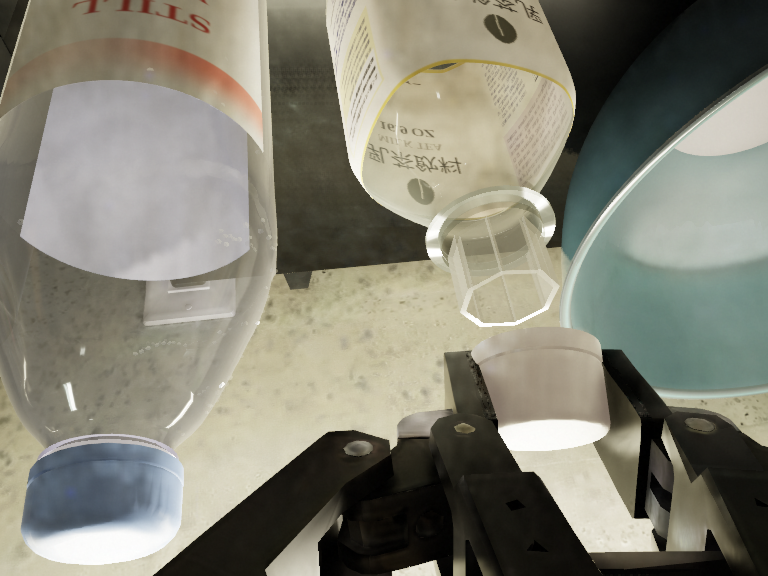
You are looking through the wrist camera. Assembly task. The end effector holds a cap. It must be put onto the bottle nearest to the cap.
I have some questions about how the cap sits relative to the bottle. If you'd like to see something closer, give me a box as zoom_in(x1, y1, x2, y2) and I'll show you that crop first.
zoom_in(360, 240, 620, 500)
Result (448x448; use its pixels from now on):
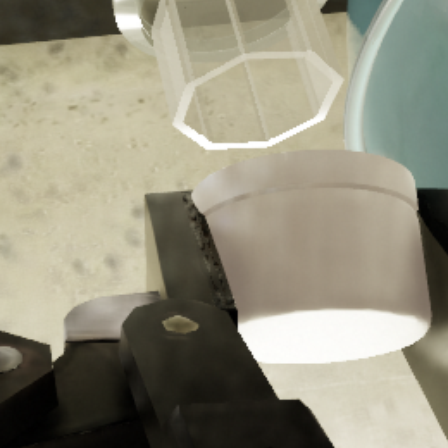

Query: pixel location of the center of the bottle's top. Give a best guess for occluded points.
(257, 102)

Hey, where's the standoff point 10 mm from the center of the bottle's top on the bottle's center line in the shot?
(274, 163)

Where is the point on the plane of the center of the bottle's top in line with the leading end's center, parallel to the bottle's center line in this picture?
(277, 113)

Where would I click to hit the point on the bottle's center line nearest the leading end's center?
(280, 182)

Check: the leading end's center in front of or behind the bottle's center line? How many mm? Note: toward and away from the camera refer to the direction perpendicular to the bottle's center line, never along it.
behind, 4.1 mm

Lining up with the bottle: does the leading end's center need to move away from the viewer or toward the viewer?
toward

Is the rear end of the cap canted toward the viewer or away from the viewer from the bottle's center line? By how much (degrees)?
away, 7 degrees

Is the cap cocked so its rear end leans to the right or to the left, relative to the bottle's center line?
left

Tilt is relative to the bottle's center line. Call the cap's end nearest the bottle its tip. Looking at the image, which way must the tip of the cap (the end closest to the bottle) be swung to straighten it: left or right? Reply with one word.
left

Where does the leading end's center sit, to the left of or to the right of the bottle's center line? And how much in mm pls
right, 2.2 mm

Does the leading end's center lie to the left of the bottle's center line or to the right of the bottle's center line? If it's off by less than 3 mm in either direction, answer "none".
none
